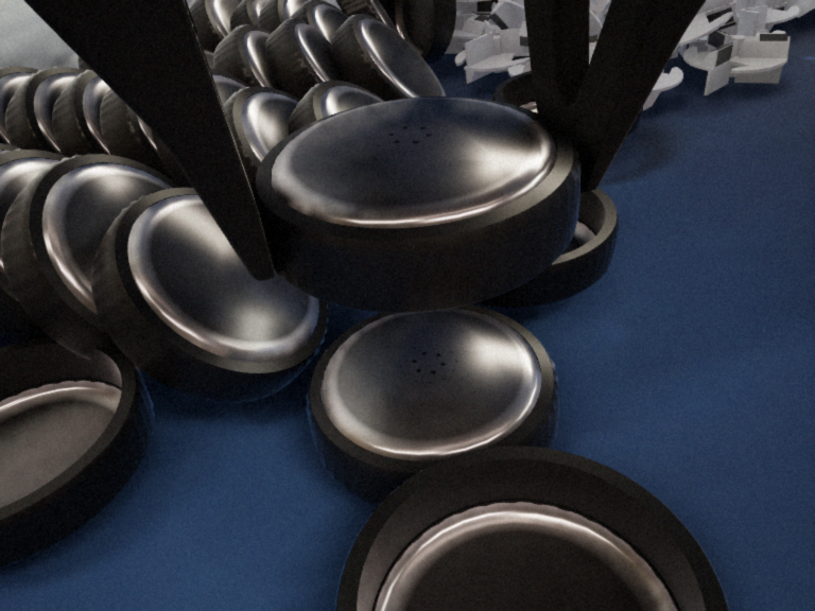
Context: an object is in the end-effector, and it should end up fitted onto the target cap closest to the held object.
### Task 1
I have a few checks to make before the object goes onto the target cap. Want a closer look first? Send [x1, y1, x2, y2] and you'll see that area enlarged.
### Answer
[140, 90, 630, 580]
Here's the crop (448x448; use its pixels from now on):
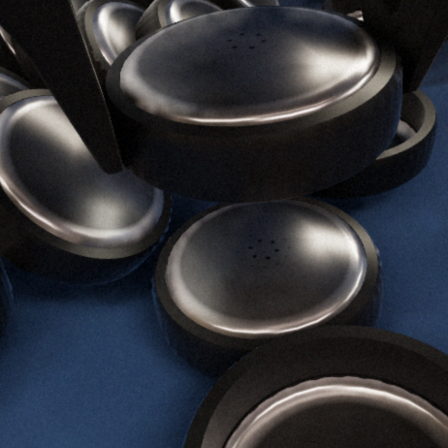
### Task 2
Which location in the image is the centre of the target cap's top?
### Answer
[263, 248]
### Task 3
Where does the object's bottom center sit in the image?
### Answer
[254, 117]
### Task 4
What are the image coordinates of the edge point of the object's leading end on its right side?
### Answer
[395, 102]
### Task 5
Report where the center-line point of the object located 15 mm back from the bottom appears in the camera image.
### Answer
[247, 47]
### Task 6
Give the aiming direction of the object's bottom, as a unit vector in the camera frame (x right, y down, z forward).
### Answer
[0.09, 0.78, 0.61]
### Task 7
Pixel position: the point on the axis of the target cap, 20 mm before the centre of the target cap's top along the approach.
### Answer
[256, 182]
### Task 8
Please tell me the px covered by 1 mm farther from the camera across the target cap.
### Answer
2.8
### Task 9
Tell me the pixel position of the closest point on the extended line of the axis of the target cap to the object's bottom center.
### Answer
[249, 113]
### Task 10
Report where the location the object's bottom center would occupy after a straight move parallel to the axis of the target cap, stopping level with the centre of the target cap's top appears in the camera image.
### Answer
[267, 253]
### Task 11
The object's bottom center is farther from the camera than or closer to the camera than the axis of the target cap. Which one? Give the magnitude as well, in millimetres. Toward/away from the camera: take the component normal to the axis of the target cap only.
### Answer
closer, 1.7 mm
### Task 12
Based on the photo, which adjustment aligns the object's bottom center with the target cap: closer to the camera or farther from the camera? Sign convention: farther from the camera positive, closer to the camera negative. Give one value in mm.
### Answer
1.7
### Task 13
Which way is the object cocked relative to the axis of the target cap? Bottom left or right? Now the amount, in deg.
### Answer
0°
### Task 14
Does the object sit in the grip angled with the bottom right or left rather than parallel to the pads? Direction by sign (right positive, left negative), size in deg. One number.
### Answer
-1
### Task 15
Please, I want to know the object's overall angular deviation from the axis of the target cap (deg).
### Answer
1°
